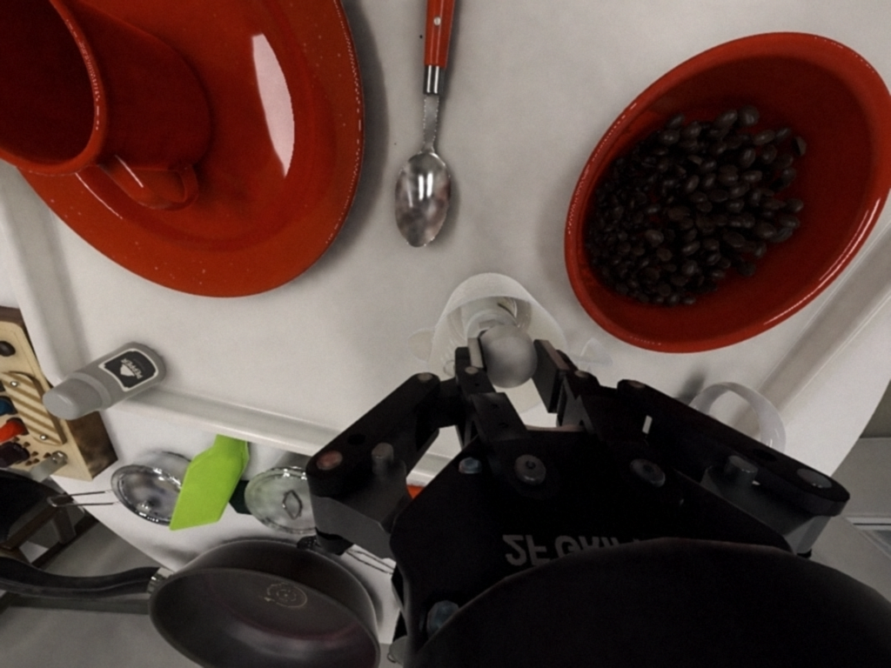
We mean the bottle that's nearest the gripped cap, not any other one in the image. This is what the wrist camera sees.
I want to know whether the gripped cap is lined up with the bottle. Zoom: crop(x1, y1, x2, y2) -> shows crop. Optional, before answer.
crop(420, 270, 570, 420)
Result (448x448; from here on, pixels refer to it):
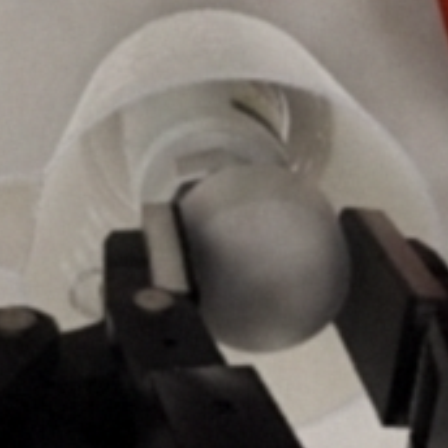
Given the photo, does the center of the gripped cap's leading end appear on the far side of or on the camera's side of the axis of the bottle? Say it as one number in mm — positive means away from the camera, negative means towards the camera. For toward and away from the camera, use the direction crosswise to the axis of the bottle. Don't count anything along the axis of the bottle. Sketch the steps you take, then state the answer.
Leading end at (251, 247), bottle at (215, 222)
Gap along the axis ≈ 27.5 mm
Pushed straight on, it lands at (239, 186)
Its miss has a component of 31.4 px towards the camera
Scale that way ≈ 4.3 px/mm
Offset = 31.4 / 4.3 = 7.3 mm
Answer: -7.3
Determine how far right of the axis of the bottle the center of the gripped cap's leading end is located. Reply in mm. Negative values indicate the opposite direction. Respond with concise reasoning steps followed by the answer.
Leading end at (251, 247), bottle at (215, 222)
Gap along the axis ≈ 27.5 mm
Pushed straight on, it lands at (239, 186)
Its miss has a component of 29.3 px right
Scale that way ≈ 4.83 px/mm
Offset = 29.3 / 4.83 = 6.1 mm
Answer: 6.1
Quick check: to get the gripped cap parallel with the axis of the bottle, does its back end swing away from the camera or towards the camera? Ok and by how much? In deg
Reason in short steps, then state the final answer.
Leading end at (251, 247)
10 mm back along its center line: (261, 271)
If it were straight, that would be at (257, 274)
The difference has a component of 2.3 px towards the camera
At about 5.09 px/mm, that's 2.3 / 5.09 = 0.5 mm
Its back end leans asin(0.5 / 10) = 3° that way, so its leading end points away from the camera
Answer: away, 3°
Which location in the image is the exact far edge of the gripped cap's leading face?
(264, 324)
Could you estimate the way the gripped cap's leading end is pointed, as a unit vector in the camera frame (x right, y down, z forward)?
[0.01, -0.35, 0.94]
